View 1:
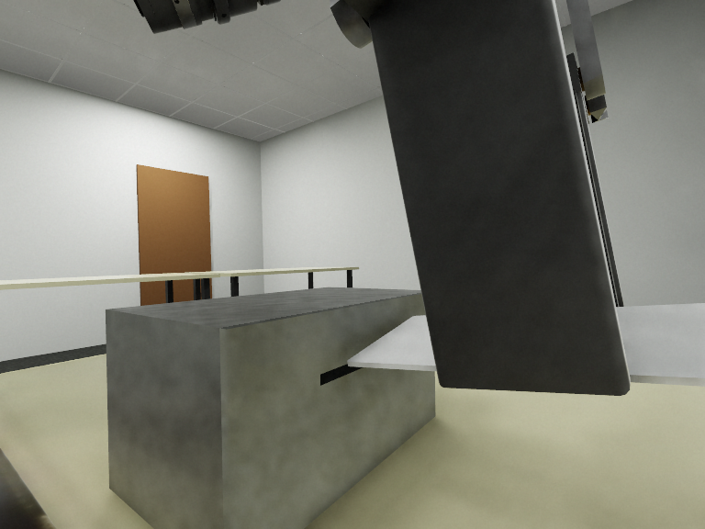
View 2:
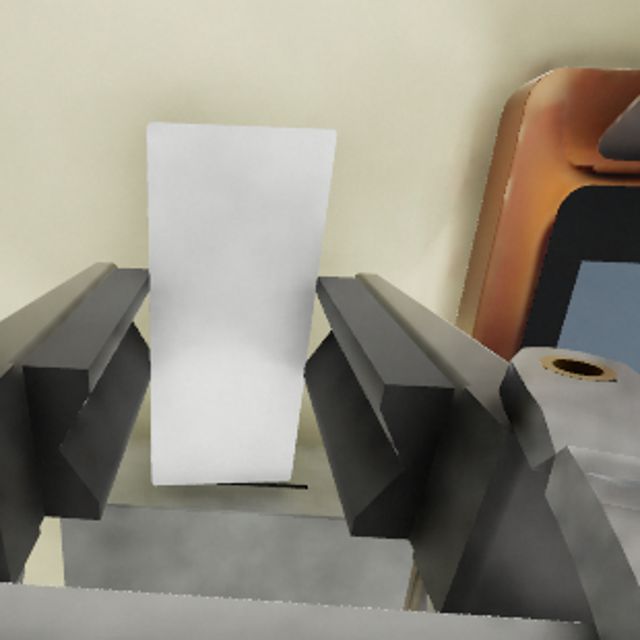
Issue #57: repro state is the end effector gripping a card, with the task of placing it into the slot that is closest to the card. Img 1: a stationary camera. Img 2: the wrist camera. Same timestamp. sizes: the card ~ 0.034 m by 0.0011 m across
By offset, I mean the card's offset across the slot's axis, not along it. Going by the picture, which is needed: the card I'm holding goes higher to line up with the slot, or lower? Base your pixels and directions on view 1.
lower

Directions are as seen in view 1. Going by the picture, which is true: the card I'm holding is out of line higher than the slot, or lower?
higher

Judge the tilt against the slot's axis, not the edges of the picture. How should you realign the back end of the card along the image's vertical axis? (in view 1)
Tilt it down

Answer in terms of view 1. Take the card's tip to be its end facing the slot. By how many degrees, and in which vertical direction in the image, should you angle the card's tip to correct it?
6° up

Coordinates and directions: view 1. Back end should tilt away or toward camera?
away

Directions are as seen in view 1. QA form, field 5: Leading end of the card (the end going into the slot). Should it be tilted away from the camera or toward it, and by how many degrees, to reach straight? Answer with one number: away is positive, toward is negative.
-2°

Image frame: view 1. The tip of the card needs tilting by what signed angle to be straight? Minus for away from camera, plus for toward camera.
+2°

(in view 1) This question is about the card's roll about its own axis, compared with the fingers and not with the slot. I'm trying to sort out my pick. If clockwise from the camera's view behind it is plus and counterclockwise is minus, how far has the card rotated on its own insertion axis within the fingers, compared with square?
-10°

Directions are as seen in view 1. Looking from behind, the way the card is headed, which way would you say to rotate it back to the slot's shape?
Clockwise.

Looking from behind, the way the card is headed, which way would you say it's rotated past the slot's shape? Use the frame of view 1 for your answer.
Counterclockwise.

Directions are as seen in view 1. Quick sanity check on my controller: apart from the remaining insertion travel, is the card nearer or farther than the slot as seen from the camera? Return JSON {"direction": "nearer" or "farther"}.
{"direction": "farther"}

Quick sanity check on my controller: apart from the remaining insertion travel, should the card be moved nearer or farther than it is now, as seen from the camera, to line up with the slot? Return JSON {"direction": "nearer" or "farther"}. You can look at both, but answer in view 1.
{"direction": "nearer"}
